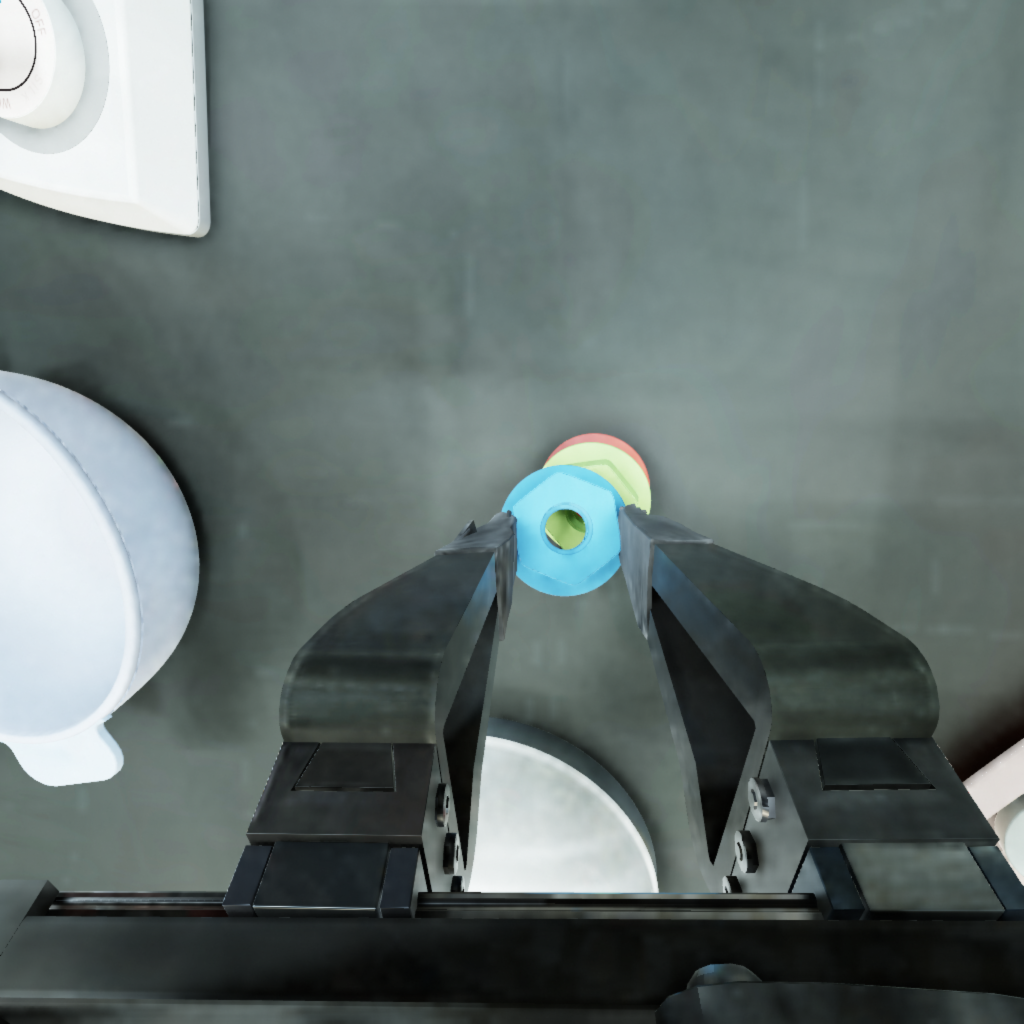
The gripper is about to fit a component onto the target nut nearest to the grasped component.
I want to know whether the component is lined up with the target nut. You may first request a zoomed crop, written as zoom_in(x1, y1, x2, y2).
zoom_in(440, 390, 660, 610)
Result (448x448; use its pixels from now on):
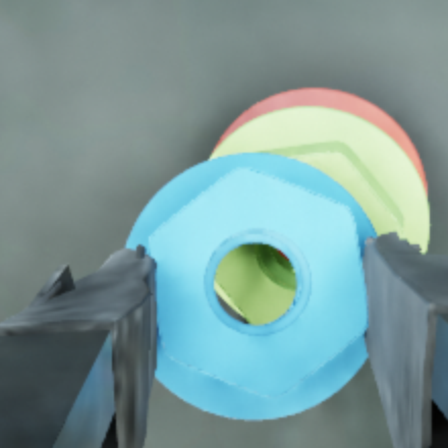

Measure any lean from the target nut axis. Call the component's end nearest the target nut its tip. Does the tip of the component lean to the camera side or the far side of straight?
It leans to the far side, by 22°.

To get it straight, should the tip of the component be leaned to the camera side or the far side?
Lean it 22° to the camera side.

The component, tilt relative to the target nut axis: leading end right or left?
Left

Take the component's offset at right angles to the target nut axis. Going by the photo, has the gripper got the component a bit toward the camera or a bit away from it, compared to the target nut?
A bit away from the camera, 4 mm.

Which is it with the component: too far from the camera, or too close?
Too far from the camera, 4 mm.

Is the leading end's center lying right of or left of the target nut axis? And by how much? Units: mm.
Left, 4 mm

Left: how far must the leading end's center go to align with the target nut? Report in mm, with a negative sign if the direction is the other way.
-4
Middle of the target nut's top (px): (300, 247)
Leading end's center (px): (252, 285)
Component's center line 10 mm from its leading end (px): (256, 282)
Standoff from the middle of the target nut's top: 9 mm
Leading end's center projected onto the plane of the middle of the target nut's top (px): (261, 264)
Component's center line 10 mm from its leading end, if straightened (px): (242, 310)
